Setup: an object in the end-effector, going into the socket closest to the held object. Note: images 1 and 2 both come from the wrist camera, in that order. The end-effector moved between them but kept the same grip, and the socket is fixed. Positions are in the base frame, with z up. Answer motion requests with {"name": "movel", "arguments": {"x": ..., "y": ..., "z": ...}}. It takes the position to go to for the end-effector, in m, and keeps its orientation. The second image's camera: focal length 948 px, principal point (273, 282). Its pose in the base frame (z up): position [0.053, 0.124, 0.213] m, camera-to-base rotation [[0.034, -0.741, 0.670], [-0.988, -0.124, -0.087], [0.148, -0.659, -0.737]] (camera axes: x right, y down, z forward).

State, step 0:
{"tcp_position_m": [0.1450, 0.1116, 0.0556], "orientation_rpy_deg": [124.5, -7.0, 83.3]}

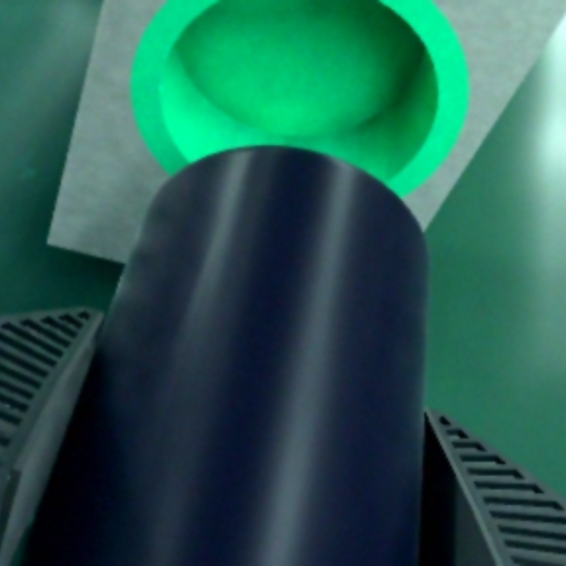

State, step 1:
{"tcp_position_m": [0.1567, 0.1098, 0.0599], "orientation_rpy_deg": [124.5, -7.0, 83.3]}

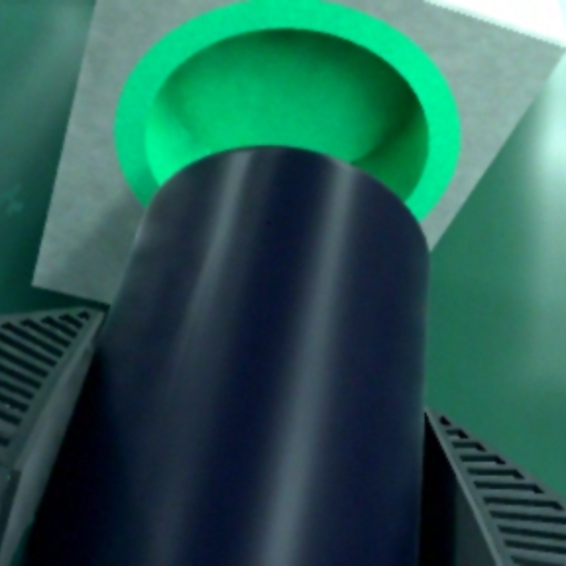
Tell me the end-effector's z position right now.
0.0599
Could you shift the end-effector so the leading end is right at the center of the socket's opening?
{"name": "movel", "arguments": {"x": 0.1861, "y": 0.1107, "z": 0.0646}}
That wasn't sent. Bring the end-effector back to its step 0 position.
{"name": "movel", "arguments": {"x": 0.1450, "y": 0.1116, "z": 0.0556}}
